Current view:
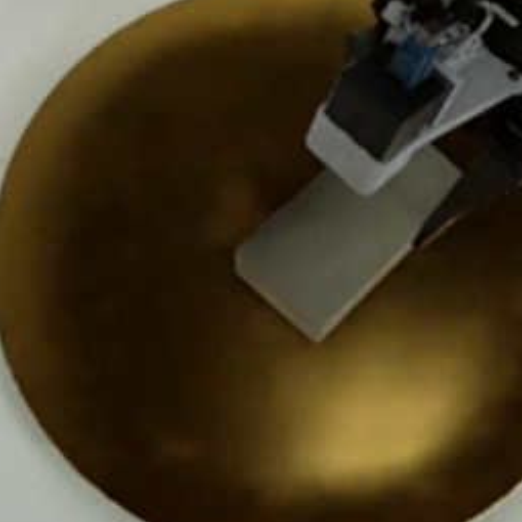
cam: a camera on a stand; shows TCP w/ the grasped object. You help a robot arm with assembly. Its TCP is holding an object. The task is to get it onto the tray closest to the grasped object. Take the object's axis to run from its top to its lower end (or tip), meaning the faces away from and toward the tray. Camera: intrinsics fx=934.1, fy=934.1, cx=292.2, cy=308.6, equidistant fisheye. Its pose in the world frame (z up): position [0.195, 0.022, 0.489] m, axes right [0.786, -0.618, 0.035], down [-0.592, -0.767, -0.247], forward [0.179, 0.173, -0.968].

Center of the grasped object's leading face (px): (350,236)
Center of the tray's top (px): (369,263)
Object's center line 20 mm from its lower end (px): (354,222)
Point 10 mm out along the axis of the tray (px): (371,257)
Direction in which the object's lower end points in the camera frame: [-0.04, 0.27, 0.96]
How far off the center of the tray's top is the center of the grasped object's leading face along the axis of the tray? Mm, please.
Can't tell exactly from this far: probably 0 to 9 mm. A closer look would help.
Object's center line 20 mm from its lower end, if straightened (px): (354,223)
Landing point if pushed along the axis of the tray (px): (350,238)
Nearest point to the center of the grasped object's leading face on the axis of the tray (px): (369,262)
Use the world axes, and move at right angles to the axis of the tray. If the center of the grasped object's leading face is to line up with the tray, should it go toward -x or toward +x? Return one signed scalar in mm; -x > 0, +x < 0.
1
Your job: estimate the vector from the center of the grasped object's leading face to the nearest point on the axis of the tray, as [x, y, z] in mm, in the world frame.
[-0.9, -16.0, 0.0]
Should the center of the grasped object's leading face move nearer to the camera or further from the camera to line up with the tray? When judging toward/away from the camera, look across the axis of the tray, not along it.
Nearer
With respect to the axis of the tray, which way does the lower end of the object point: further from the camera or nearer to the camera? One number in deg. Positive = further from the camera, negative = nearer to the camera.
-1.3
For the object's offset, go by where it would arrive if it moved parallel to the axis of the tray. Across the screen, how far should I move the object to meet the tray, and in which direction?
13 mm to the right
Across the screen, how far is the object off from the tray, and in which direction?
13 mm to the left
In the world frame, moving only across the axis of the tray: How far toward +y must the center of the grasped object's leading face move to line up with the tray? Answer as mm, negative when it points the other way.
-16
